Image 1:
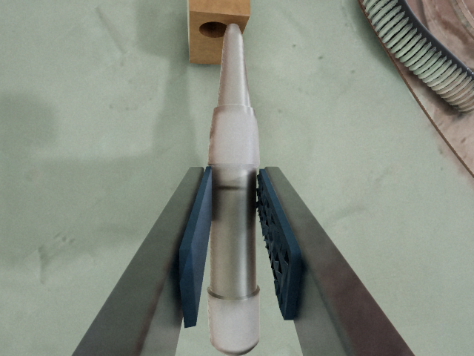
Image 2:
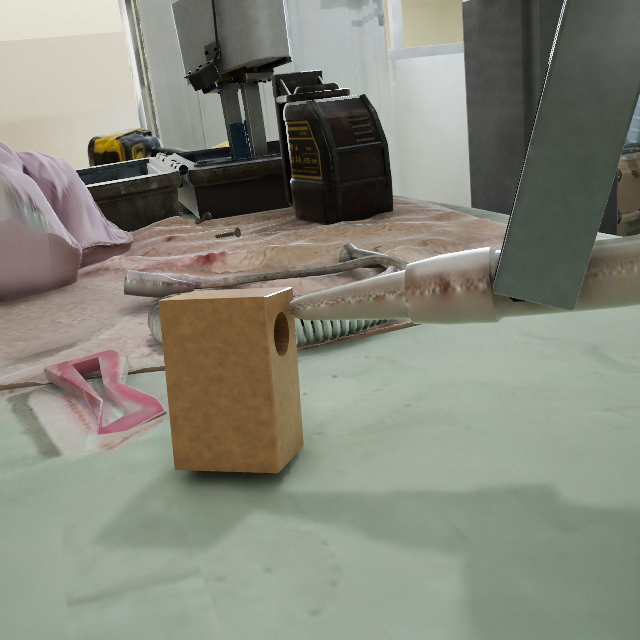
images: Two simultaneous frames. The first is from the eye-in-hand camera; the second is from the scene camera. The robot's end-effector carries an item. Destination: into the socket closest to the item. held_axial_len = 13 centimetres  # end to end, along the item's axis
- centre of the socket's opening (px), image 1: (214, 30)
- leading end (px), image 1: (232, 27)
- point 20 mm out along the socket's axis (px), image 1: (216, 77)
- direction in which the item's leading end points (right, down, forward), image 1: [-0.01, -1.00, 0.02]
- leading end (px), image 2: (292, 309)
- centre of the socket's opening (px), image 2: (281, 334)
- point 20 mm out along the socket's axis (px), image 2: (350, 332)
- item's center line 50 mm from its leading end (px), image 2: (465, 286)
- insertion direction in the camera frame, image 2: [-0.96, 0.03, 0.27]
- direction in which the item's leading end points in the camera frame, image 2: [-0.94, 0.12, 0.32]
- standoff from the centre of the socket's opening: 1 mm
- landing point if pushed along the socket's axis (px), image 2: (287, 309)
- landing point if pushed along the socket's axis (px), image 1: (232, 23)
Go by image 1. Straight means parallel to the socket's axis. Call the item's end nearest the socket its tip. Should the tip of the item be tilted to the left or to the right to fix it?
The tip should be tilted to the left.
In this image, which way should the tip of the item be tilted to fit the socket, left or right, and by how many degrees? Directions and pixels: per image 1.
Left, 1.7 degrees
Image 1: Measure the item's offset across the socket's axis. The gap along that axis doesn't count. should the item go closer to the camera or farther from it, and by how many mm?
farther from the camera, 5 mm
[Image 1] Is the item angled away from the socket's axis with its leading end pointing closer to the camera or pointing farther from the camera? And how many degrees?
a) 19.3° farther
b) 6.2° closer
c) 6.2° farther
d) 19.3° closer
c
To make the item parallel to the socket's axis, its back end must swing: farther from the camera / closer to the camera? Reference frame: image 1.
farther
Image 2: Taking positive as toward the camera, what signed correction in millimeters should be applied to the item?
+6 mm
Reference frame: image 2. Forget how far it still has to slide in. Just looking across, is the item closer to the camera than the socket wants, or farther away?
farther away
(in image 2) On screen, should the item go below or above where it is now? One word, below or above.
below
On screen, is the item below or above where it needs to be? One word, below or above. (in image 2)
above
